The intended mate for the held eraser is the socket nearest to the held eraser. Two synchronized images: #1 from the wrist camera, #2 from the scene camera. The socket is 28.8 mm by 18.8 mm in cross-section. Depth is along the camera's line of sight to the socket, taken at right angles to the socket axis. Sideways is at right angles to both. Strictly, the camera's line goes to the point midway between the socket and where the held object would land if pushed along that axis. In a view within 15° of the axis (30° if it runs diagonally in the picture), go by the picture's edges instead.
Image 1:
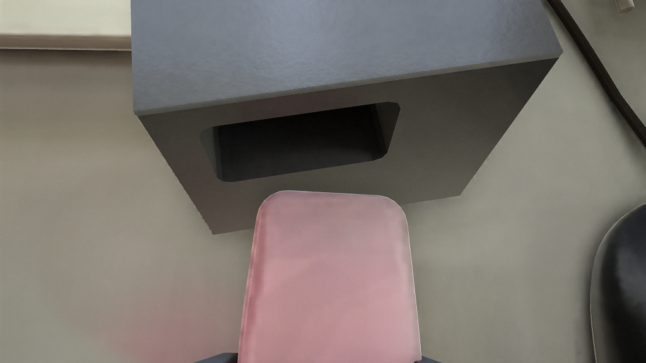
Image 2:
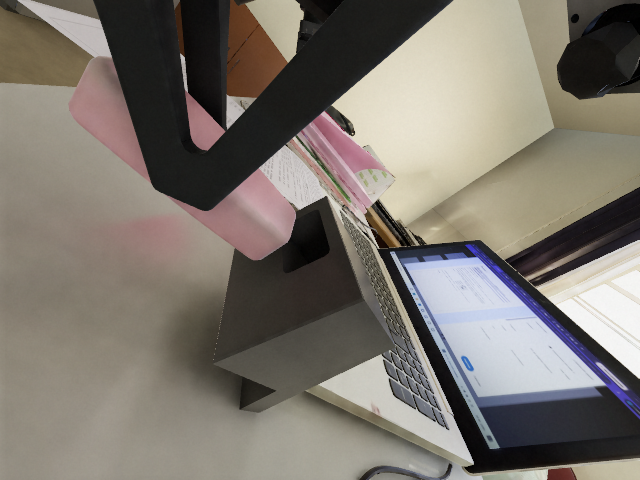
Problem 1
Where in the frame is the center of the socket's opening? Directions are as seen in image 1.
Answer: (302, 145)

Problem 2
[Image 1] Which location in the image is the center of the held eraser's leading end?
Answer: (326, 198)

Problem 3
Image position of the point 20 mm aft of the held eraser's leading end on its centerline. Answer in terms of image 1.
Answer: (325, 328)

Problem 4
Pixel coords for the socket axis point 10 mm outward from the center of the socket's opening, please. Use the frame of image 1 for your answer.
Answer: (313, 205)

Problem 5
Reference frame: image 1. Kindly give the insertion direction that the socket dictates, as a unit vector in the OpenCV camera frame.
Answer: [-0.17, -0.91, 0.39]

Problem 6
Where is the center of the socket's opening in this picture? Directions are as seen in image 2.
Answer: (302, 238)

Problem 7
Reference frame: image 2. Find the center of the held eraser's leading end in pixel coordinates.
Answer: (279, 237)

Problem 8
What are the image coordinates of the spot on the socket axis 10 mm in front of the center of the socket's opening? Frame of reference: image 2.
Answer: (289, 220)

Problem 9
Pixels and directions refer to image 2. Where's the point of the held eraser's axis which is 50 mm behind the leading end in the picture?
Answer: (152, 117)

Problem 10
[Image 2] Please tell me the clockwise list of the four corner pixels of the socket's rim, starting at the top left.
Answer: (281, 227), (318, 207), (331, 253), (283, 275)

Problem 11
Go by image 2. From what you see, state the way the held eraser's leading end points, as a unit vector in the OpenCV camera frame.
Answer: [0.62, 0.65, 0.44]

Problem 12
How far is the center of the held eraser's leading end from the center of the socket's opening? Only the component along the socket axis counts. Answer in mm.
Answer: 7.0 mm

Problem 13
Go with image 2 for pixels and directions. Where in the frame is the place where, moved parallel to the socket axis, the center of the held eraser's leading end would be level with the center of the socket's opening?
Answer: (289, 249)

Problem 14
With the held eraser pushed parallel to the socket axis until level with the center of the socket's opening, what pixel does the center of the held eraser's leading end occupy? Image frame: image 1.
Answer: (319, 160)

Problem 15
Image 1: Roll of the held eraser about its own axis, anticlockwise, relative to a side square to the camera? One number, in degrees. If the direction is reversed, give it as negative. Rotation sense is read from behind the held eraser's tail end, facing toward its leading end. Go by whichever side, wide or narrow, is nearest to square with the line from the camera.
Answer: -9

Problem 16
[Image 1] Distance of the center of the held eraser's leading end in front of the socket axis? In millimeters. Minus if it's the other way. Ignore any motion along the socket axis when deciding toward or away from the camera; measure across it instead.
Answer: -6.2

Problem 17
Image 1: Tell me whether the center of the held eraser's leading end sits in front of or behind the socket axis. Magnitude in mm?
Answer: Behind, 6.2 mm

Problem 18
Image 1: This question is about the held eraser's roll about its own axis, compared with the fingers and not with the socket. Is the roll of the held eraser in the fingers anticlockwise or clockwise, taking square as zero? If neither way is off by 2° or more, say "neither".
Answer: Clockwise

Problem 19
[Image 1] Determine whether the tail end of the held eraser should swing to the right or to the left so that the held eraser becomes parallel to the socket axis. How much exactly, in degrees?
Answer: Right, 11°

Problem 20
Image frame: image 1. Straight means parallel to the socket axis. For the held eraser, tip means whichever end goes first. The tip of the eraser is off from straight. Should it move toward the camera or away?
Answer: away

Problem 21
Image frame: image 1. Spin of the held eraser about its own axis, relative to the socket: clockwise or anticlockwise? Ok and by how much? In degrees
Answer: Clockwise, 7°

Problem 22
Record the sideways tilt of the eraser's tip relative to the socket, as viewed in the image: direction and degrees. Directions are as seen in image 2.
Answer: Right, 7°
